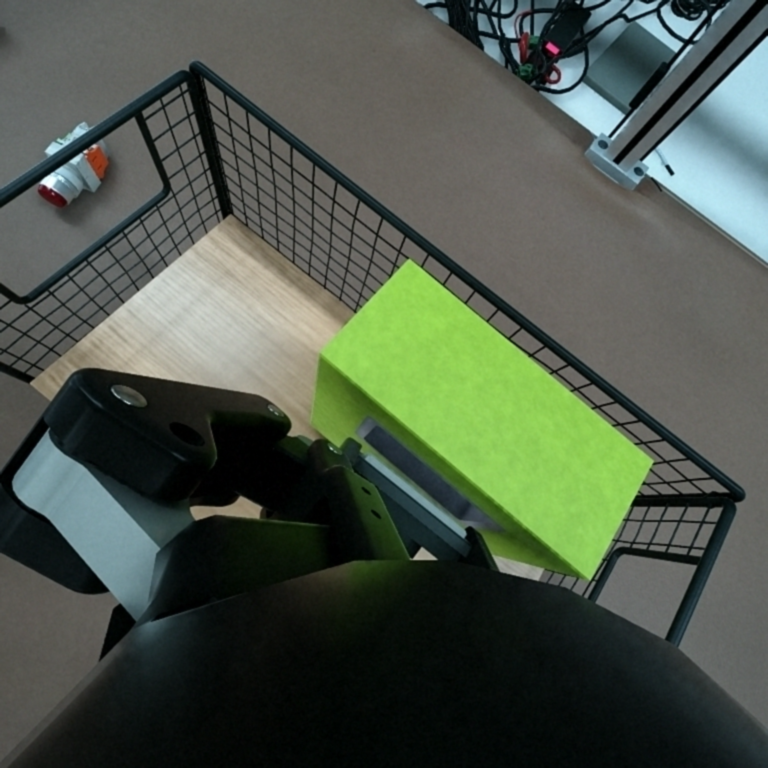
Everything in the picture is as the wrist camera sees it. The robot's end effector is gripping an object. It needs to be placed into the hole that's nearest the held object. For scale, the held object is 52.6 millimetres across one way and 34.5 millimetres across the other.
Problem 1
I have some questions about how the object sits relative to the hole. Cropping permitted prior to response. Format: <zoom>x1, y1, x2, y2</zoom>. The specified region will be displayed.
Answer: <zoom>330, 360, 570, 600</zoom>
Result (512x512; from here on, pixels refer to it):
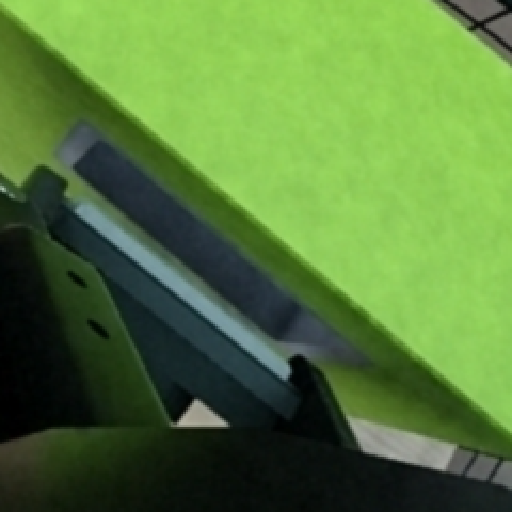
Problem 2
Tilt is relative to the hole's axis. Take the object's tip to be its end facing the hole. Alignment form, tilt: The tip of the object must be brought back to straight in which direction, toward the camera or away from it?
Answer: The tip must be brought back 12° away from the camera.
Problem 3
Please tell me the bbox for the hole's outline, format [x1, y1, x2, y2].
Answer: [70, 137, 351, 349]
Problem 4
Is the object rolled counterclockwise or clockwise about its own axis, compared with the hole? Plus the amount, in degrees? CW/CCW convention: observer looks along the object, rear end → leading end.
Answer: clockwise, 1°
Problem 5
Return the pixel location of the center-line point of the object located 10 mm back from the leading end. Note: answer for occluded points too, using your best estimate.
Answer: (143, 318)
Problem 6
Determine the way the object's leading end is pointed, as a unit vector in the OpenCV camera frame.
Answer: [0.62, -0.77, 0.12]
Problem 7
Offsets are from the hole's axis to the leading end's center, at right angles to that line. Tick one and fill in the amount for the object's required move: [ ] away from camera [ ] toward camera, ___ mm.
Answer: Away from camera, 4.2 mm
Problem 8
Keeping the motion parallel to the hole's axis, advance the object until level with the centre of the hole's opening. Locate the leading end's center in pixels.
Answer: (198, 244)
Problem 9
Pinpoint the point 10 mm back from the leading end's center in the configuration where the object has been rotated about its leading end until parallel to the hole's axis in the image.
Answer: (144, 318)
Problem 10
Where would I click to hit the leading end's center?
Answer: (178, 272)
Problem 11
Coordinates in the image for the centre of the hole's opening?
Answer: (196, 249)
